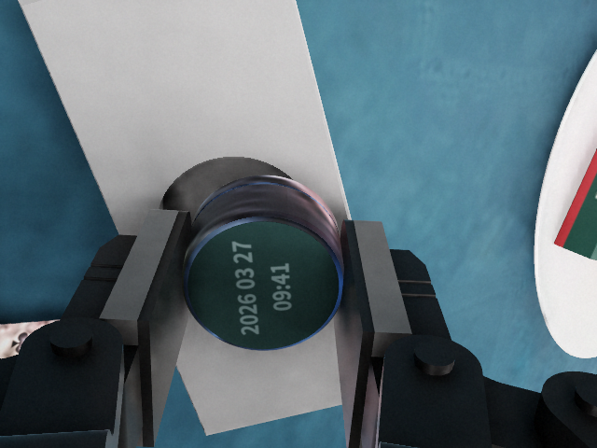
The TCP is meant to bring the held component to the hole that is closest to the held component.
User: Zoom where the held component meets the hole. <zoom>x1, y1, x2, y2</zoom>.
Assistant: <zoom>90, 20, 440, 370</zoom>
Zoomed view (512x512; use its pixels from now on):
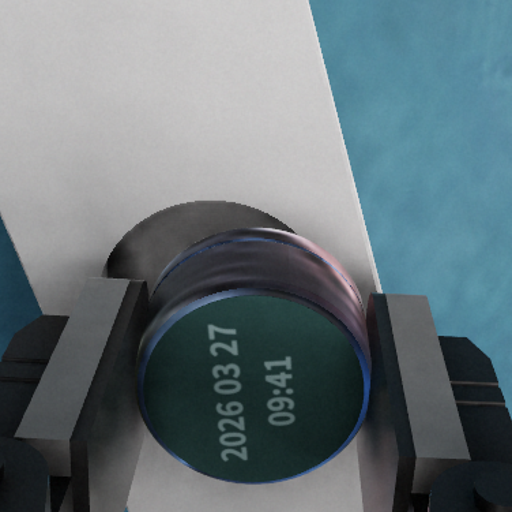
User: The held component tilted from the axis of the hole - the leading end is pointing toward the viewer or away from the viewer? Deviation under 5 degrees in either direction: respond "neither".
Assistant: neither
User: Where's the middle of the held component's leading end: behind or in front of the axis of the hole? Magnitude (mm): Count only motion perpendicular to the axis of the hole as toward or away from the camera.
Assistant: behind, 1.6 mm
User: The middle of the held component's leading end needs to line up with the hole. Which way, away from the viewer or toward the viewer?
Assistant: toward
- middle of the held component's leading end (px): x=255, y=327
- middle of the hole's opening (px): x=213, y=307
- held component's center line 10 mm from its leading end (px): x=254, y=368
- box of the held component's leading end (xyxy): [145, 227, 364, 418]
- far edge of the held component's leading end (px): x=251, y=418
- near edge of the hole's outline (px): x=216, y=200
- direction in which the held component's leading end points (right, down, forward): [-0.03, -0.47, 0.88]
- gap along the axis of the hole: 2.1 mm
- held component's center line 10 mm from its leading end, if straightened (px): x=255, y=367
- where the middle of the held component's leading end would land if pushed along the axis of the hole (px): x=255, y=319
